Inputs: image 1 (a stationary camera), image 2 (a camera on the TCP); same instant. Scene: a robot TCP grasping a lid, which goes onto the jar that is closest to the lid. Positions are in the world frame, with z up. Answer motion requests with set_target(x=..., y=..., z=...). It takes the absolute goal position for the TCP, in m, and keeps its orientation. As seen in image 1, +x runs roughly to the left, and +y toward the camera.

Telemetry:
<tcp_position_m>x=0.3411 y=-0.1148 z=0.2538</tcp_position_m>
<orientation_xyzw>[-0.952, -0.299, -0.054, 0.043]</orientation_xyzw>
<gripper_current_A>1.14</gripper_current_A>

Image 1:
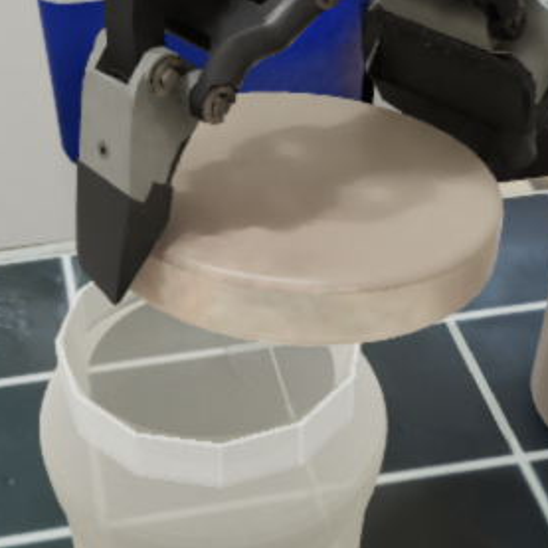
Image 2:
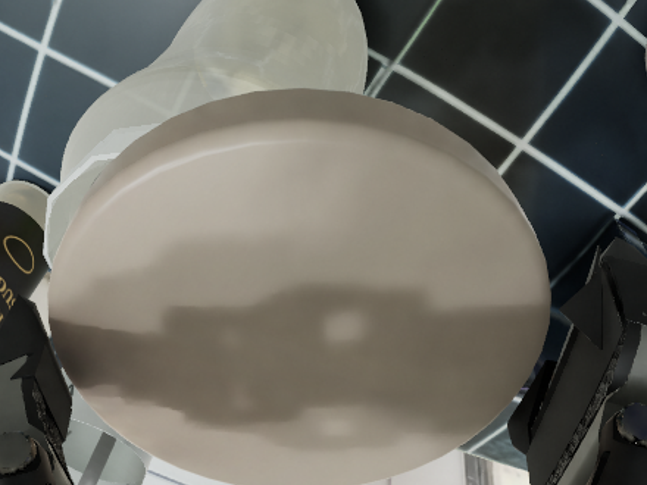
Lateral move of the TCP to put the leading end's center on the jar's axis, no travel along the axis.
set_target(x=0.3654, y=-0.0913, z=0.2538)
